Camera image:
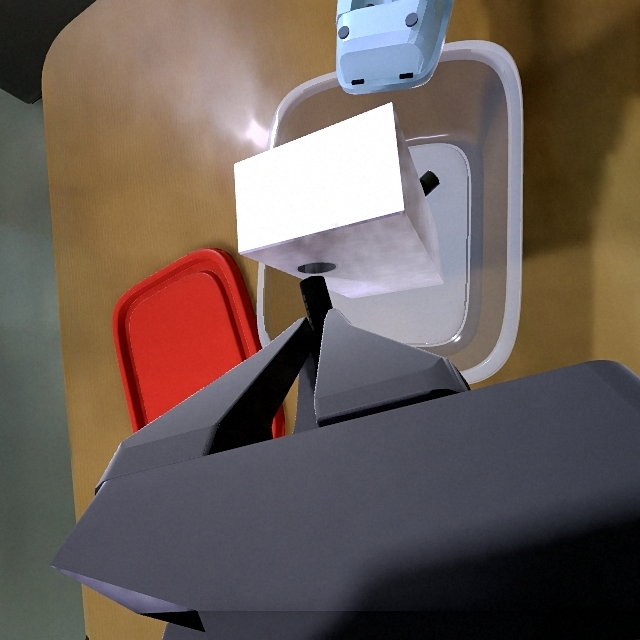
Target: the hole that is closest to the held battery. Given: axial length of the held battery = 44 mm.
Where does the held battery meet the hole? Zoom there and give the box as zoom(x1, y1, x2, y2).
zoom(270, 240, 370, 340)
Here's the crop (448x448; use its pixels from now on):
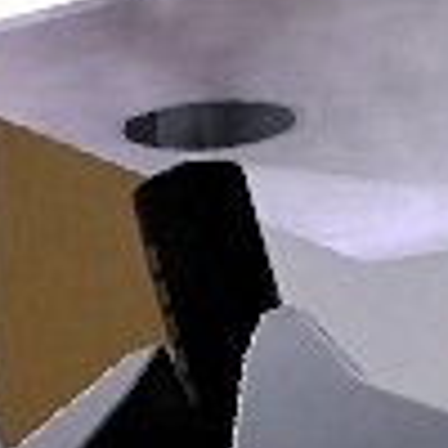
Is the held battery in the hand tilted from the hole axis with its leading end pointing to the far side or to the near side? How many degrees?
Far side, 5 deg
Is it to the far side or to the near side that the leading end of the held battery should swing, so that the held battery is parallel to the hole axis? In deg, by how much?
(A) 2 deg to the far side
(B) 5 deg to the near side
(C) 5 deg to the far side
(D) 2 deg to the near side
B
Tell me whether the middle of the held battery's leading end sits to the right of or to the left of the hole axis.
Left
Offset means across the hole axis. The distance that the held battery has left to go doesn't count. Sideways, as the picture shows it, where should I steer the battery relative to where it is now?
Further right
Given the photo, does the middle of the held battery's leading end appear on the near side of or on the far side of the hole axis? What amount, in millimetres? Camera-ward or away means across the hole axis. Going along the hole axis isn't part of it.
Far side, 0.7 mm
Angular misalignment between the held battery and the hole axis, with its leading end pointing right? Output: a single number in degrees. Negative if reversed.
-11
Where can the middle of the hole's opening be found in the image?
(208, 127)
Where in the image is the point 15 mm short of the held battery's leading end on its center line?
(227, 330)
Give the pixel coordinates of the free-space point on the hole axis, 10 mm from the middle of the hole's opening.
(217, 240)
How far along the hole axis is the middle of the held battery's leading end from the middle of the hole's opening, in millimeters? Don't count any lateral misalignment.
3.3 mm
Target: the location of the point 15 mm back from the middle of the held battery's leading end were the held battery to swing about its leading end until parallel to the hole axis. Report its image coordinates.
(194, 339)
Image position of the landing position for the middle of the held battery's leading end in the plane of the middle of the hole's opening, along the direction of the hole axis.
(179, 131)
